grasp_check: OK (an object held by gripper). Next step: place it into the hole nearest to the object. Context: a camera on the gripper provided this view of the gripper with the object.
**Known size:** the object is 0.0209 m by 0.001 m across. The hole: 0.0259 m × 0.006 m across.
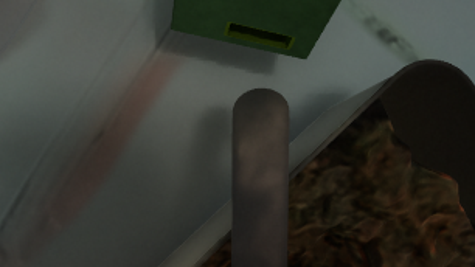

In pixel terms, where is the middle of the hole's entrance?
(259, 36)
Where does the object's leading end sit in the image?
(260, 88)
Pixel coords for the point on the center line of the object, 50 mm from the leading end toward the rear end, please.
(259, 211)
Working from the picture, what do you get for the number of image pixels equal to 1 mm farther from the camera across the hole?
2.1
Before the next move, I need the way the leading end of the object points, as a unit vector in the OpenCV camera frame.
[0.05, -0.92, 0.38]
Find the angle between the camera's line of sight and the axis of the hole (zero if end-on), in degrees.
41°
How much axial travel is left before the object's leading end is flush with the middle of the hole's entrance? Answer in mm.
24.8 mm
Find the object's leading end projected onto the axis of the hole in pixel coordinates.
(259, 84)
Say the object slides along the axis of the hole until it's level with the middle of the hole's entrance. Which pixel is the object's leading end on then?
(260, 41)
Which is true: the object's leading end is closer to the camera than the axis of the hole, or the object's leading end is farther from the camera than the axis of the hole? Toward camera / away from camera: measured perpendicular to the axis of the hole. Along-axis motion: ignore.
farther
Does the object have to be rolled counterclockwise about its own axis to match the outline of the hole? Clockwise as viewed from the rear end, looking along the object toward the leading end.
no
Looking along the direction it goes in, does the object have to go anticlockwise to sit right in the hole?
No
